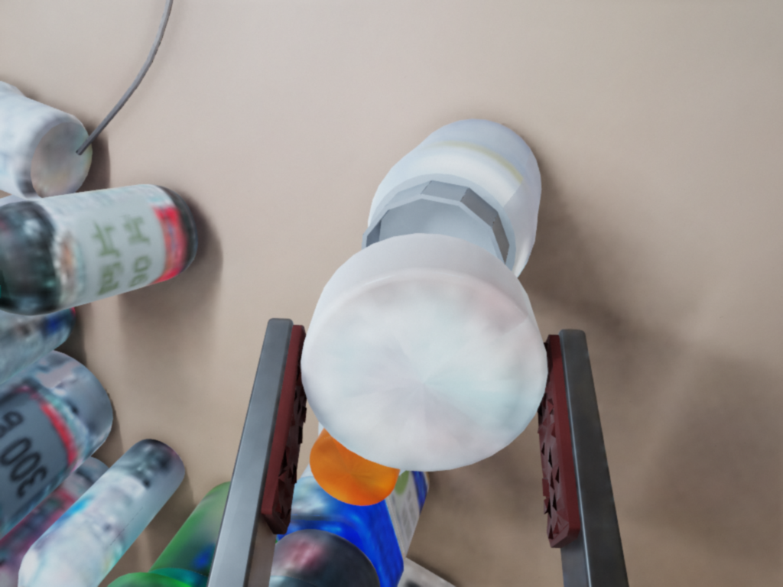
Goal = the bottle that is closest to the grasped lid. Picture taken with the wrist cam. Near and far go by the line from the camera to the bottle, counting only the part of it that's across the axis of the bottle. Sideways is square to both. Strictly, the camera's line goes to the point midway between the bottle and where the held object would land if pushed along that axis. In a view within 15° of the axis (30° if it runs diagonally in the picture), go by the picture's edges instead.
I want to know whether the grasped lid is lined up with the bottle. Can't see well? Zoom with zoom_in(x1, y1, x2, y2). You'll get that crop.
zoom_in(280, 140, 640, 500)
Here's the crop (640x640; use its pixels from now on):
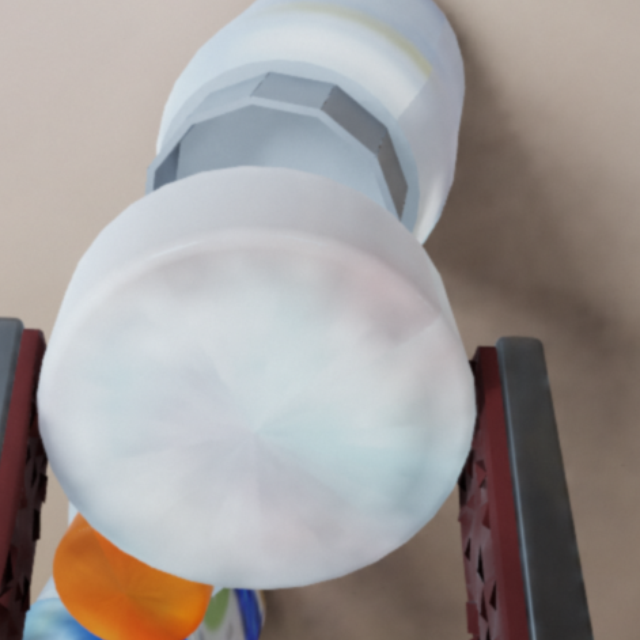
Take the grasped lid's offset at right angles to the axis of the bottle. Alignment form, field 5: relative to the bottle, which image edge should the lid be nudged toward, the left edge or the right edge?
Left edge
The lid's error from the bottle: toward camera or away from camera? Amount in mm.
Toward camera, 5.0 mm.
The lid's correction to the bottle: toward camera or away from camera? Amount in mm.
Away from camera, 5.0 mm.
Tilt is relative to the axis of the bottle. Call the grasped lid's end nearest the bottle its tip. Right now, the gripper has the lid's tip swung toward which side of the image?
Left
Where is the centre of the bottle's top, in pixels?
(265, 225)
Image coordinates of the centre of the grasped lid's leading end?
(254, 342)
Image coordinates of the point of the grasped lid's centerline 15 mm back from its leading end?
(254, 407)
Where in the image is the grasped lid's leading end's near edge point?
(337, 177)
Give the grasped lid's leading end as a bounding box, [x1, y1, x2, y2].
[63, 163, 448, 492]
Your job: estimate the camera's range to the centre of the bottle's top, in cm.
18.4 cm
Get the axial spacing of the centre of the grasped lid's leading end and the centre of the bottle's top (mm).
45.0 mm
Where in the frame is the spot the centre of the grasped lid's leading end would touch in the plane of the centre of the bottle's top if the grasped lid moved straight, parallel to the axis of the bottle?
(310, 218)
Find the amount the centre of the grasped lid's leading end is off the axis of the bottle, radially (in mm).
8.2 mm
